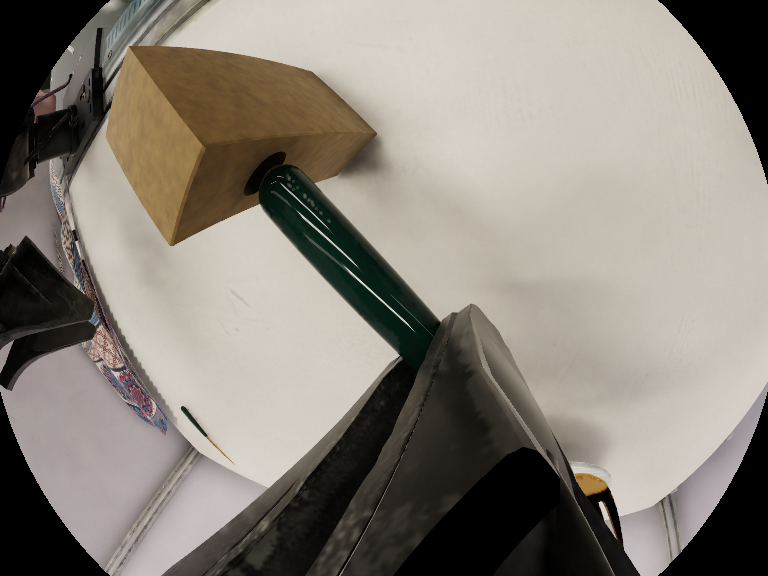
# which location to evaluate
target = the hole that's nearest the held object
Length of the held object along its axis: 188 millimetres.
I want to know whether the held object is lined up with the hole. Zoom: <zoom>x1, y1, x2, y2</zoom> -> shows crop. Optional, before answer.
<zoom>200, 70, 450, 320</zoom>
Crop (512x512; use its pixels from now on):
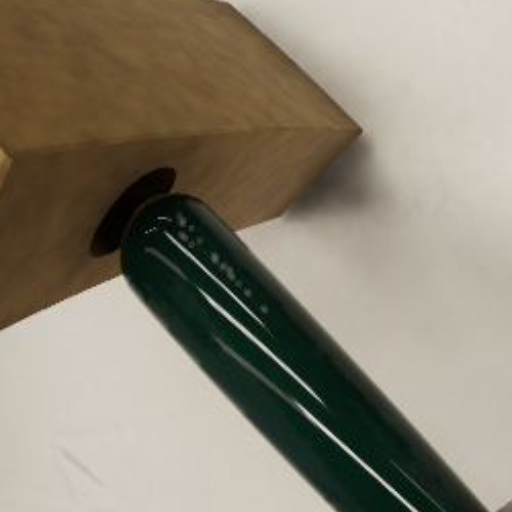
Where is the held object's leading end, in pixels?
[141, 218]
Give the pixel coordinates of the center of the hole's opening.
[132, 213]
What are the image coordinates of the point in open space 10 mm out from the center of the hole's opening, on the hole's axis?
[181, 267]
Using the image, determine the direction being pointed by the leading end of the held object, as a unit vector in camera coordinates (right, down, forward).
[-0.68, -0.73, 0.01]
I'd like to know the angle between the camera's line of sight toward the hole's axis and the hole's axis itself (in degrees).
67.1°
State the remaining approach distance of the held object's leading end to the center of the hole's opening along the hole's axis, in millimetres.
2 mm
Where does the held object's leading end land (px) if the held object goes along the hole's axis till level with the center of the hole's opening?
[133, 209]
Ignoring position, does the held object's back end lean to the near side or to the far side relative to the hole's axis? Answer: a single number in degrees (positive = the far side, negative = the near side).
-12.1
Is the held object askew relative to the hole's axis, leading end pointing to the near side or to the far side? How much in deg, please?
far side, 12.1°
